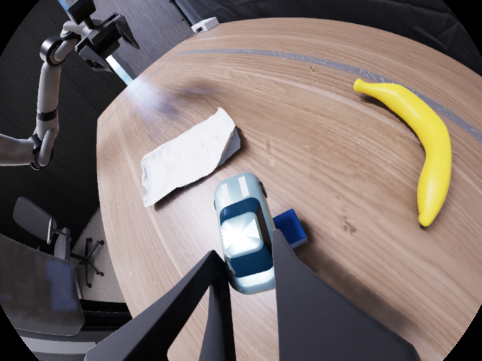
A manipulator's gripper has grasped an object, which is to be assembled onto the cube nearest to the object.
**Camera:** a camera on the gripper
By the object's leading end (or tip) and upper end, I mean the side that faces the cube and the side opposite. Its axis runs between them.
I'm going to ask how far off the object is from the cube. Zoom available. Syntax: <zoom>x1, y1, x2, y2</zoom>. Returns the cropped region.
<zoom>170, 170, 300, 300</zoom>
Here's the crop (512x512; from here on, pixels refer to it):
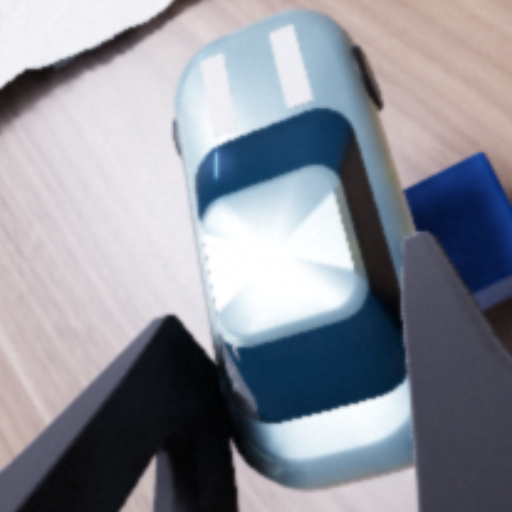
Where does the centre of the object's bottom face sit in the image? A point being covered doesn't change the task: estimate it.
[317, 243]
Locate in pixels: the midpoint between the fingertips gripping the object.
[305, 309]
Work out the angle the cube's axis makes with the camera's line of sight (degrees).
16°
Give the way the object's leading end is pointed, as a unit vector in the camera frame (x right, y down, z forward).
[0.37, 0.49, 0.79]
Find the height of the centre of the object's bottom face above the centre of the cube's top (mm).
33.6 mm
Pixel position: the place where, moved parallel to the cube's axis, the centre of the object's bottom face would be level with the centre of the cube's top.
[373, 279]
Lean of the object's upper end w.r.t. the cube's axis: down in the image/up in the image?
up
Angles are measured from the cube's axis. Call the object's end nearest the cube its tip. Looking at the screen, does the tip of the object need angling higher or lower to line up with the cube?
Higher
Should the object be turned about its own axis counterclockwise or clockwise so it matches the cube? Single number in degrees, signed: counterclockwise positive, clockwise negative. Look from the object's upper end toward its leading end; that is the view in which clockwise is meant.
7
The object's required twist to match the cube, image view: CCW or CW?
CCW
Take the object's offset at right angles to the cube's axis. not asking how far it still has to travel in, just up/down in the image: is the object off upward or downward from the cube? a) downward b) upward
a
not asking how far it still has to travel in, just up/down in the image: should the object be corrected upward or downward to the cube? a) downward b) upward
b
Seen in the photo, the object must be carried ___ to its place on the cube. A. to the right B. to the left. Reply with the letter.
A
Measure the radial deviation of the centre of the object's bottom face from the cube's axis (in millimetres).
17.4 mm
